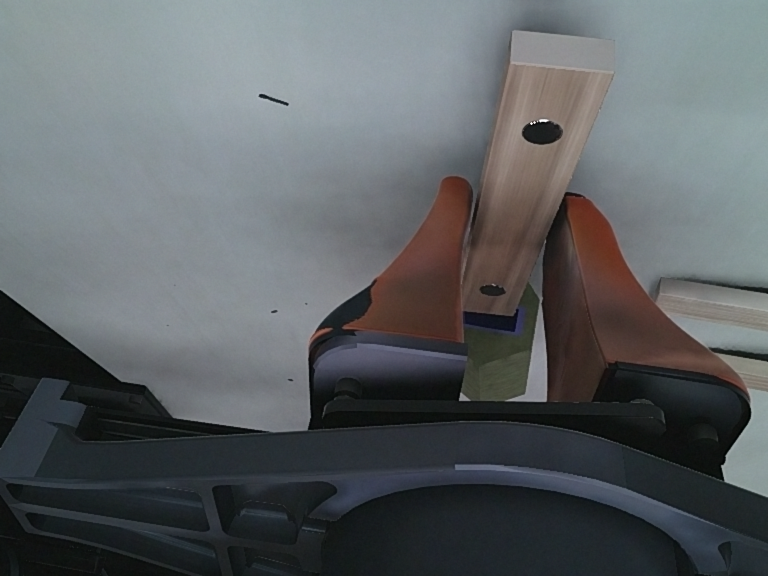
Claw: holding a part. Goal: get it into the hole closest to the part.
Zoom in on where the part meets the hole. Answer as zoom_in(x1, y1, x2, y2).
zoom_in(350, 170, 560, 380)
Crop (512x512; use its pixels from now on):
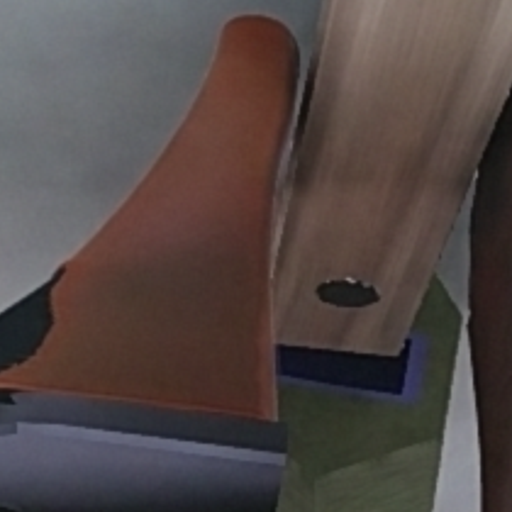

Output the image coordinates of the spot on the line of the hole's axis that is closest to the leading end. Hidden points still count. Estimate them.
(338, 293)

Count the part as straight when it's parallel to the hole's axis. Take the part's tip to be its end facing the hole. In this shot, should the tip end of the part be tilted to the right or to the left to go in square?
It should be tilted to the right.

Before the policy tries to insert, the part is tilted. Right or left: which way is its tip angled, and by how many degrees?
Left, 7 degrees

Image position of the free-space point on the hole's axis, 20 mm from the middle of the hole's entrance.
(338, 295)

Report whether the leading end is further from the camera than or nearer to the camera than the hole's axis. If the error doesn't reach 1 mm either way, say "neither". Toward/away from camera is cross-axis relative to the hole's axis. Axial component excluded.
Nearer

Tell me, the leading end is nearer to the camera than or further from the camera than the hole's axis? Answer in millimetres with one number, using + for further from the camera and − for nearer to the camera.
-4.1

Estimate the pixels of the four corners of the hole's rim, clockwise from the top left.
(276, 317), (411, 339), (401, 396), (264, 373)

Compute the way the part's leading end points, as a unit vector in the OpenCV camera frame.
[0.01, 0.41, 0.91]

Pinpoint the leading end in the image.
(329, 323)

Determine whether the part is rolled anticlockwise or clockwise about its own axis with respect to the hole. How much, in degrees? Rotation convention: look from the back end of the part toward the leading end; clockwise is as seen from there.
Anticlockwise, 6°

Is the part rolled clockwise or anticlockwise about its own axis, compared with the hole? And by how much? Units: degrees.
Anticlockwise, 6°

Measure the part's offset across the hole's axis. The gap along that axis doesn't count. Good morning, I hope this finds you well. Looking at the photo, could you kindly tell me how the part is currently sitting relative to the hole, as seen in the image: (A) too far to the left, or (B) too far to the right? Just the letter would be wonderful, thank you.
A

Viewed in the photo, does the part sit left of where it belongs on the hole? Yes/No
Yes

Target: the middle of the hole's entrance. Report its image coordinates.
(338, 356)

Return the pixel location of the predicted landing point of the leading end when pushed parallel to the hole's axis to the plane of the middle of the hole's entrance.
(330, 384)
